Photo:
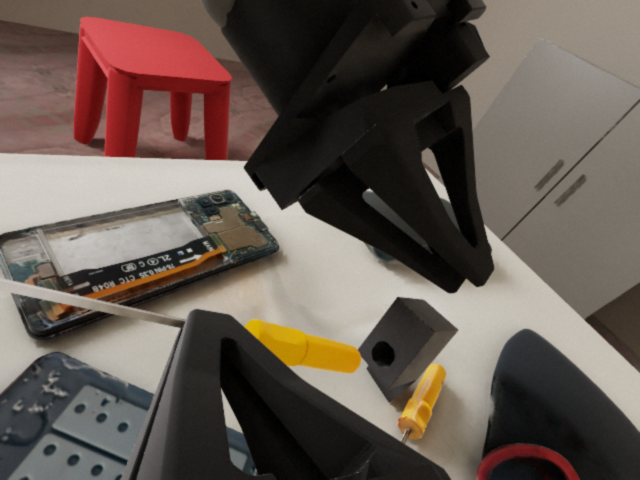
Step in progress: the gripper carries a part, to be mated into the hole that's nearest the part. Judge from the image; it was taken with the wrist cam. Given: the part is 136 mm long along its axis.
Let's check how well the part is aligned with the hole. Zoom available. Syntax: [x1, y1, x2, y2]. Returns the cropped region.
[280, 280, 430, 430]
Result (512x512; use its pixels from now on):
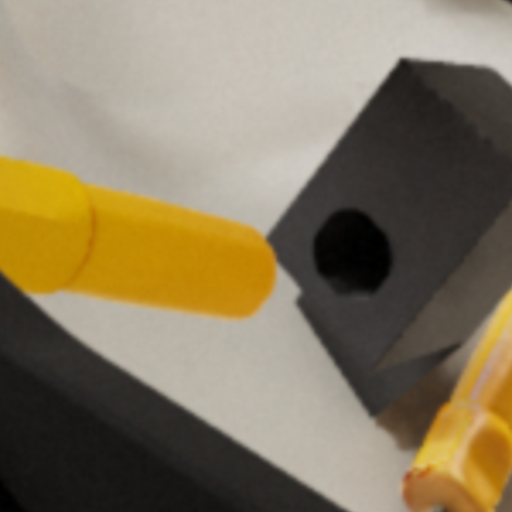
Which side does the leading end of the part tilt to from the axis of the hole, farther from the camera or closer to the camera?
Closer
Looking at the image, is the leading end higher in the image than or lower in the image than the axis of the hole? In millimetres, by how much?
Lower, 0.5 mm
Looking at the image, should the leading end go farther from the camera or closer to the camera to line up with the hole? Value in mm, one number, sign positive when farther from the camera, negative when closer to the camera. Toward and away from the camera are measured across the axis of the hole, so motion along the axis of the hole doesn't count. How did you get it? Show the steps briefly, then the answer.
Leading end at [250, 274], hole at [351, 254]
Gap along the axis ≈ 30.7 mm
Pushed straight in, it lands at [369, 254]
Its miss has a component of 17.4 px closer to the camera
Scale that way ≈ 6.13 px/mm
Offset = 17.4 / 6.13 = 2.8 mm
Final answer: 2.8
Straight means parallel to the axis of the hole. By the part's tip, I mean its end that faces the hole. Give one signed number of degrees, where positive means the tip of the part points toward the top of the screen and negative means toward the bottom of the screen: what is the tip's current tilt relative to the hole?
-14
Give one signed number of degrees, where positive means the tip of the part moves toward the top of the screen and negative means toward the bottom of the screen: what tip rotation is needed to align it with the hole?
14
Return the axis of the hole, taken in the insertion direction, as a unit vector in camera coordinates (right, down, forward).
[0.63, 0.17, 0.76]
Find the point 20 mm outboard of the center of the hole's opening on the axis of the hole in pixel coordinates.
[277, 266]
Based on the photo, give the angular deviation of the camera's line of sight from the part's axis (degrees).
44°
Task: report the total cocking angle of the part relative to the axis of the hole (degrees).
16°
